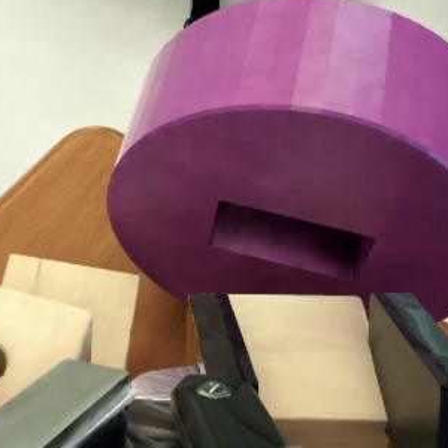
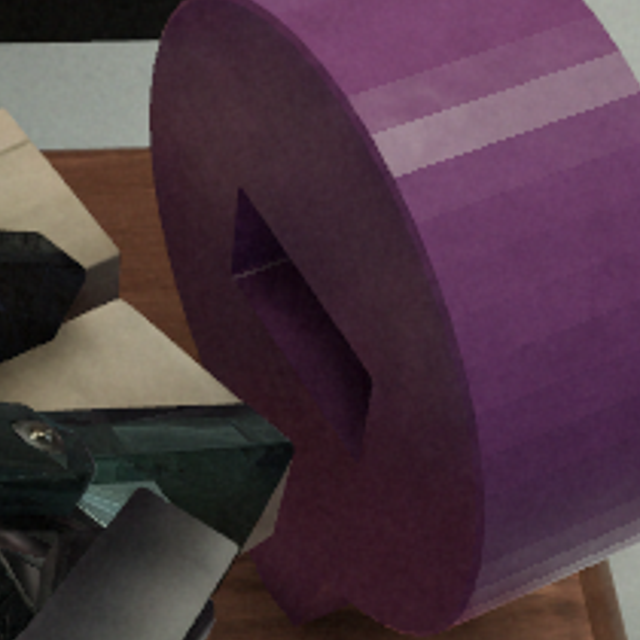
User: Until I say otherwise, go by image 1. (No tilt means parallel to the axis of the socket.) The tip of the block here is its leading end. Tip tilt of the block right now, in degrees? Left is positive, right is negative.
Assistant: +15.2°
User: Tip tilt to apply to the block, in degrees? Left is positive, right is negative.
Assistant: -15.2°
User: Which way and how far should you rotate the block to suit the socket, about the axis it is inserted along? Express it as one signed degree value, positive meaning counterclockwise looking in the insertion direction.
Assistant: -3.9°
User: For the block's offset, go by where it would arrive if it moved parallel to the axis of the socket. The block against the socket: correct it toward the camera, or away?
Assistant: toward the camera
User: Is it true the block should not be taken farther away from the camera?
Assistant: Yes
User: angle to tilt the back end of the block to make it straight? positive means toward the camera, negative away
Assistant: -9.1°
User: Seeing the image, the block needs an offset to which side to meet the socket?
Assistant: The left
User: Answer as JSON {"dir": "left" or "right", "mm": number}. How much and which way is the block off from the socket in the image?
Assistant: {"dir": "right", "mm": 1.0}
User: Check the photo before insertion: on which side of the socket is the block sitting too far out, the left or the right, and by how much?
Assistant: The right, 1.0 mm
